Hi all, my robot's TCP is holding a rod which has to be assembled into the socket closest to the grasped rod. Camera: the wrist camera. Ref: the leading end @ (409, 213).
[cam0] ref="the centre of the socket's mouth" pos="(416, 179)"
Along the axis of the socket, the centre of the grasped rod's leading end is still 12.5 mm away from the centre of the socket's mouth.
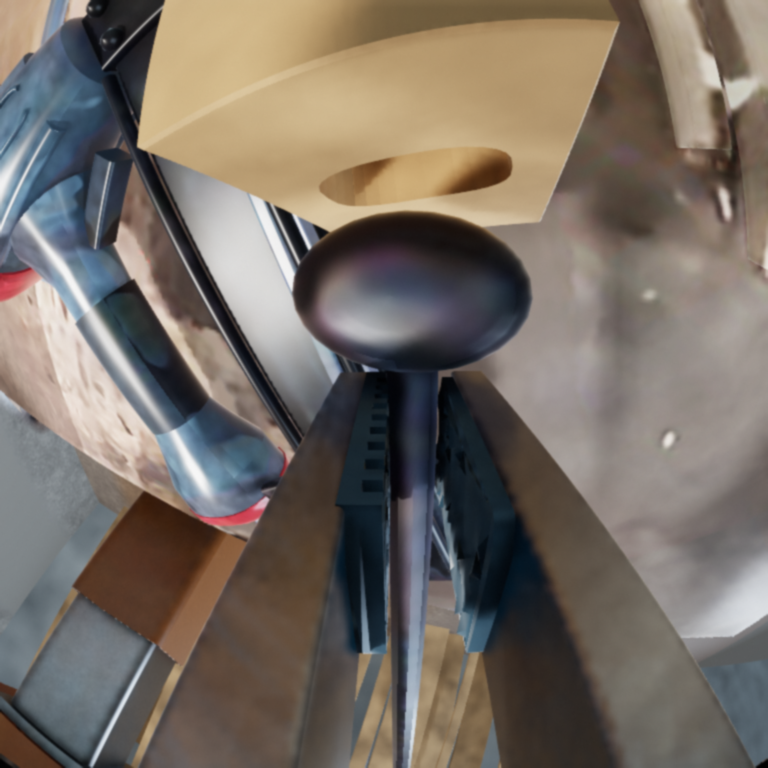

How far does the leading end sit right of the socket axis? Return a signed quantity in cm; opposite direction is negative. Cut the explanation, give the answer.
-0.2

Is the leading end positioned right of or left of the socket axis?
Left

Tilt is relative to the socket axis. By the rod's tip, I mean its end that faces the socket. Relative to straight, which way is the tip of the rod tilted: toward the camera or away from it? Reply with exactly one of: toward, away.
toward

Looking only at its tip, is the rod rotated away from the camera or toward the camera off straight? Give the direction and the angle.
Toward the camera, 9°

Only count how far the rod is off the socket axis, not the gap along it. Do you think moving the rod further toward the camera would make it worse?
Yes

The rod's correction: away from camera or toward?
Away from the camera.

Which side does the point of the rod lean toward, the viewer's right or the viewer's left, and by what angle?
The viewer's right, 6°
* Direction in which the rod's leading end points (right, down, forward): [-0.02, -0.96, -0.29]
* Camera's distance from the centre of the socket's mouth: 8.4 cm
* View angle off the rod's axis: 82°
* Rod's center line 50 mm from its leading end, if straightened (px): (436, 505)
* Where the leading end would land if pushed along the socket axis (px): (400, 147)
